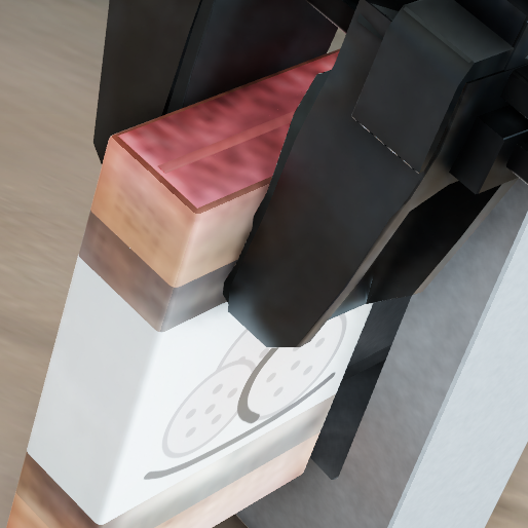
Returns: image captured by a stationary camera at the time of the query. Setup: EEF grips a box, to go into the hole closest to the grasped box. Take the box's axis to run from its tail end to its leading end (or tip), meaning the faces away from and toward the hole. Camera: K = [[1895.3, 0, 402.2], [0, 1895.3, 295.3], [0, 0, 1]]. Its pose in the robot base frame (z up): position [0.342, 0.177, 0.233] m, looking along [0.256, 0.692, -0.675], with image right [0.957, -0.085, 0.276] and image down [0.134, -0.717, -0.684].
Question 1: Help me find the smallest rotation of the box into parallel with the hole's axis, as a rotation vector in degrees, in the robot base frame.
[2, -2, -3]
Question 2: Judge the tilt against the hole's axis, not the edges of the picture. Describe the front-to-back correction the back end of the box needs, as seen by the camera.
Leaning away from the camera
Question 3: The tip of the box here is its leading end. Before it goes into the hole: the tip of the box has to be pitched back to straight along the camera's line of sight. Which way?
Toward the lens
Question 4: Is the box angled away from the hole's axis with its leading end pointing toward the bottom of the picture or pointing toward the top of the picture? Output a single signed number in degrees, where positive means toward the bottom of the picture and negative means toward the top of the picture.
-1
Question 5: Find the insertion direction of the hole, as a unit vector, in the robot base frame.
[0.78, 0.62, 0.00]
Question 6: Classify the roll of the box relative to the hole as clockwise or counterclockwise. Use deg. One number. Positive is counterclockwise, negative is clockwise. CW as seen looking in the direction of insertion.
0
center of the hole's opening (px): (364, 279)
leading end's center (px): (336, 273)
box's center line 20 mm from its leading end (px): (236, 322)
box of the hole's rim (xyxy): [267, 37, 484, 484]
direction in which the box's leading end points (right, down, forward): [0.65, -0.34, 0.68]
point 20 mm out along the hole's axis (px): (261, 328)
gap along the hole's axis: 4 mm
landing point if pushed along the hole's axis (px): (356, 264)
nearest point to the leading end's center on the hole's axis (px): (344, 289)
